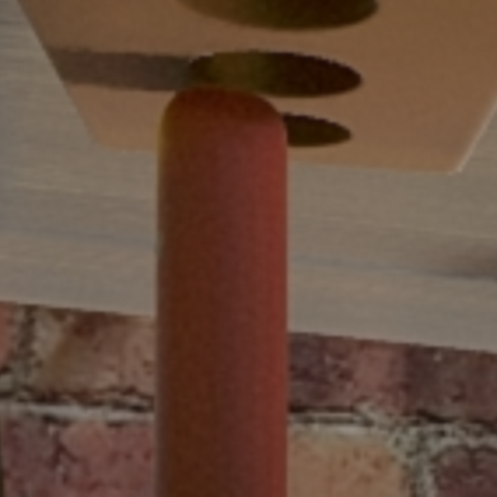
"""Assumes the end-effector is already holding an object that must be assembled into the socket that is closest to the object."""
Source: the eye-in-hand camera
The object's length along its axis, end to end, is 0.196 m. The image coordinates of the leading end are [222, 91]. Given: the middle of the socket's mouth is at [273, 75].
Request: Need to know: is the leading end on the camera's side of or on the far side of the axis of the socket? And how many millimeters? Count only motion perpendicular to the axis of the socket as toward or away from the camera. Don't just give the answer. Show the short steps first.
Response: Leading end at [222, 91], socket at [273, 75]
Gap along the axis ≈ 1.7 mm
Pushed straight in, it lands at [223, 77]
Its miss has a component of 5.8 px away from the camera
Scale that way ≈ 2.3 px/mm
Offset = 5.8 / 2.3 = 2.5 mm
Final answer: 2.5 mm to the far side
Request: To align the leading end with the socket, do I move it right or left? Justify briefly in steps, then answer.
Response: Leading end at [222, 91], socket at [273, 75]
Gap along the axis ≈ 1.7 mm
Pushed straight in, it lands at [223, 77]
Its miss has a component of 50.7 px left
Scale that way ≈ 8.6 px/mm
Offset = 50.7 / 8.6 = 5.9 mm
Final answer: Right
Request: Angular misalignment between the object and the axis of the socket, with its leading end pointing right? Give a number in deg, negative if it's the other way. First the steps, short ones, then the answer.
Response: Leading end at [222, 91]
30 mm back along its center line: [199, 359]
If it were straight, that would be at [202, 360]
The difference has a component of 2.9 px left
At about 9.23 px/mm, that's 2.9 / 9.23 = 0.3 mm
Its tail end leans asin(0.3 / 30) = 1° that way, so its leading end points right
Final answer: 1
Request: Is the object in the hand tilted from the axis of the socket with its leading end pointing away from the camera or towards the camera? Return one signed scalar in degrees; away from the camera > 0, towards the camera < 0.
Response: 2
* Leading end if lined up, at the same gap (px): [273, 89]
